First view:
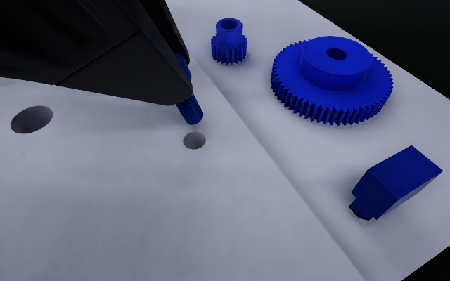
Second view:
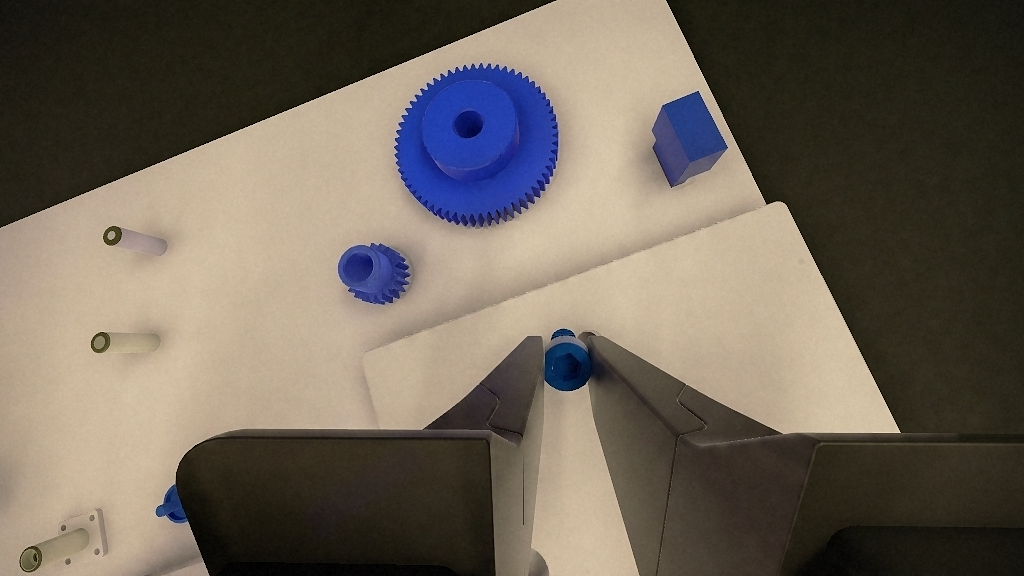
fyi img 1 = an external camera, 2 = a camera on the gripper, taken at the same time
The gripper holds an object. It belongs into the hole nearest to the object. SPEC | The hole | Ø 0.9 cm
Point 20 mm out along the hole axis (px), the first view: (189, 104)
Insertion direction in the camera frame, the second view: [0.12, 0.14, 0.98]
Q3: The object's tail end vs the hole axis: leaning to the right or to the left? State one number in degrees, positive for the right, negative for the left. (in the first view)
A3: -14.8
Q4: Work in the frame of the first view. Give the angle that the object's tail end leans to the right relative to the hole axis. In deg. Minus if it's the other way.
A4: -14.8
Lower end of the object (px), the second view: (563, 340)
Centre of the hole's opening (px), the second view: (590, 344)
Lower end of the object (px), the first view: (194, 117)
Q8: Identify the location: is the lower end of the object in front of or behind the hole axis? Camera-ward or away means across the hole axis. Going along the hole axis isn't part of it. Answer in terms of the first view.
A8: Behind
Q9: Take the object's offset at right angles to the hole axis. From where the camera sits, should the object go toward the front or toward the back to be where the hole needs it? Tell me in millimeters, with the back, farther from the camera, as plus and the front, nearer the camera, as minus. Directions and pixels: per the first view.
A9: -8.5 mm
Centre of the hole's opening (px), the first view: (194, 139)
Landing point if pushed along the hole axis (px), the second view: (563, 341)
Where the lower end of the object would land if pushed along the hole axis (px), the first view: (195, 124)
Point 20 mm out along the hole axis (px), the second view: (595, 343)
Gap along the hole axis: 4.5 mm
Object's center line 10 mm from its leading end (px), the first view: (185, 100)
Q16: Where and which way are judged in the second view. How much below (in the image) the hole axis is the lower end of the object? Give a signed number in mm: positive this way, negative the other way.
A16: -1.0
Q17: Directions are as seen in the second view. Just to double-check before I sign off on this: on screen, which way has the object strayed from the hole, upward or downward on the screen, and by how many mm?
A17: Upward, 1.0 mm
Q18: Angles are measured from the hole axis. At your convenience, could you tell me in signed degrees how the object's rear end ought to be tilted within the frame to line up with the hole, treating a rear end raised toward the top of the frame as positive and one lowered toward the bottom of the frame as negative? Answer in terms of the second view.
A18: +14.7°
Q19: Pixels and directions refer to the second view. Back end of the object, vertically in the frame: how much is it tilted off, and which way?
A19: 14.7°, down
